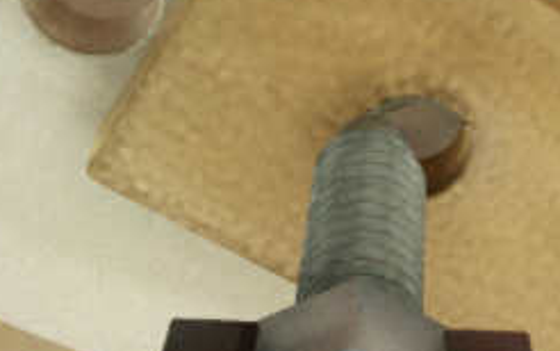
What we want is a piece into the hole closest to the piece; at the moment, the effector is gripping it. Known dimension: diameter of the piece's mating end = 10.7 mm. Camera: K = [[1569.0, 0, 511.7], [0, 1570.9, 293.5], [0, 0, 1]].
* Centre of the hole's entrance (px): [412, 150]
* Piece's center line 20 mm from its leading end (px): [364, 245]
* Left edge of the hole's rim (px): [353, 153]
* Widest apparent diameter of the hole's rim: 117 px
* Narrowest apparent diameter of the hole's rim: 104 px
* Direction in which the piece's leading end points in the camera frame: [-0.04, -0.54, 0.84]
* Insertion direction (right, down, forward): [-0.09, -0.54, 0.84]
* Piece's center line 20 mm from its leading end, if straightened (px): [376, 245]
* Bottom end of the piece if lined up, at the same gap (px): [413, 162]
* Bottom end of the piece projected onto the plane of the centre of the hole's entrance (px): [372, 132]

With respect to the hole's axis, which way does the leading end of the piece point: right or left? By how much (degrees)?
3.2° right

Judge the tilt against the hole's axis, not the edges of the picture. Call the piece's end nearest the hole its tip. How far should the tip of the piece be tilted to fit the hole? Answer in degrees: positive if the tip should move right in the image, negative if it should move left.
-3.2°

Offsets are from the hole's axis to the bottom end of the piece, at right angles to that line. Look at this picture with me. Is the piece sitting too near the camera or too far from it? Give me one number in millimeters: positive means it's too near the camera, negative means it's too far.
+2.3 mm

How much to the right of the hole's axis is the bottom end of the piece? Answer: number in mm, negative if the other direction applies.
-4.0

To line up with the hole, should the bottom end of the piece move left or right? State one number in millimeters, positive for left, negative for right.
-4.0
